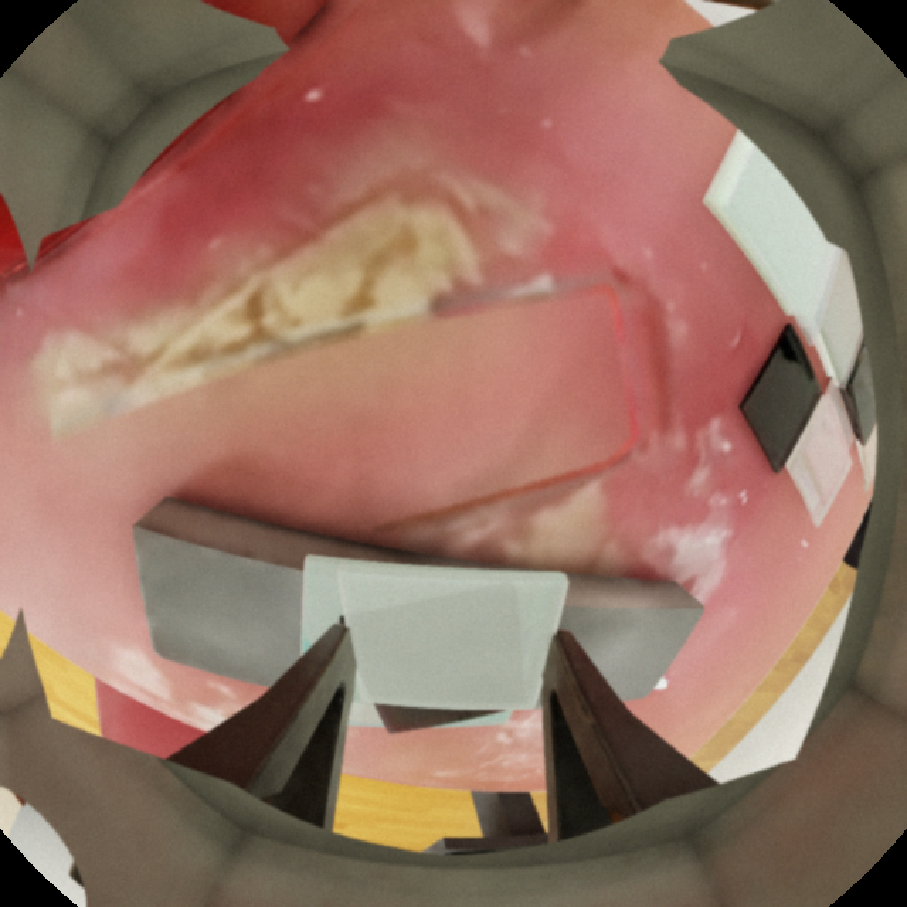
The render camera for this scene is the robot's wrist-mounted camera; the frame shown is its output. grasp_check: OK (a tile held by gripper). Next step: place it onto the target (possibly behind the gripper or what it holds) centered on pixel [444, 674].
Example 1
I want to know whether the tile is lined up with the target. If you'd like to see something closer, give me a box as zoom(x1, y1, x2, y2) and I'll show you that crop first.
zoom(150, 290, 590, 730)
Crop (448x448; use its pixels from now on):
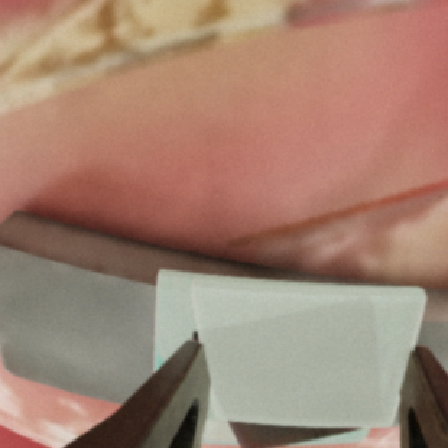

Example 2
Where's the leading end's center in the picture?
(305, 364)

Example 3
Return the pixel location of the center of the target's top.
(300, 391)

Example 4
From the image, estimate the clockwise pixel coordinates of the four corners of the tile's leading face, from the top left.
(193, 278), (424, 287), (390, 419), (217, 411)

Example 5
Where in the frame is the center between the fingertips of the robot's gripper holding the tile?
(306, 360)

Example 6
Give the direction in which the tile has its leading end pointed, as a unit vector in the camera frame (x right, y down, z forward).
[0.03, -0.36, 0.93]

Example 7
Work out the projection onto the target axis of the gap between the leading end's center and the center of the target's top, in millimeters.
8.2 mm

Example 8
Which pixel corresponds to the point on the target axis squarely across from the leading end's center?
(305, 411)

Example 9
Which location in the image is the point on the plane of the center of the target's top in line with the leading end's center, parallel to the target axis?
(300, 344)

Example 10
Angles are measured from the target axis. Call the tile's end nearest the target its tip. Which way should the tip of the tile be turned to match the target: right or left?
Left

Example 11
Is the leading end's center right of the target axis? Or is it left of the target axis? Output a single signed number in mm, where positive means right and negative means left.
3.3

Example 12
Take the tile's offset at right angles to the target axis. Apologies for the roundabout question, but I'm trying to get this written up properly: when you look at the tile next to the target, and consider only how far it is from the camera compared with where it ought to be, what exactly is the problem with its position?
It's too close to the camera

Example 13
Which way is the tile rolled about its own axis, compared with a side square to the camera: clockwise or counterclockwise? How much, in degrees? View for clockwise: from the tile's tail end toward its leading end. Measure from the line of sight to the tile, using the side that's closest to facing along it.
counterclockwise, 1 degree

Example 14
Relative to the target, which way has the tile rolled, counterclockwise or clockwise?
clockwise

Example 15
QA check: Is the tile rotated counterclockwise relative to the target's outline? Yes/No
No

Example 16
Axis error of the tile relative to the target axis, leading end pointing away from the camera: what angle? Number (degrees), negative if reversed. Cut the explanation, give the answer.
-3

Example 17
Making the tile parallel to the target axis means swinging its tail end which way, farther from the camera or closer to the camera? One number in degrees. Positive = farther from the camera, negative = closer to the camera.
-3

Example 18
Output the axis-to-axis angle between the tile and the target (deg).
13 degrees
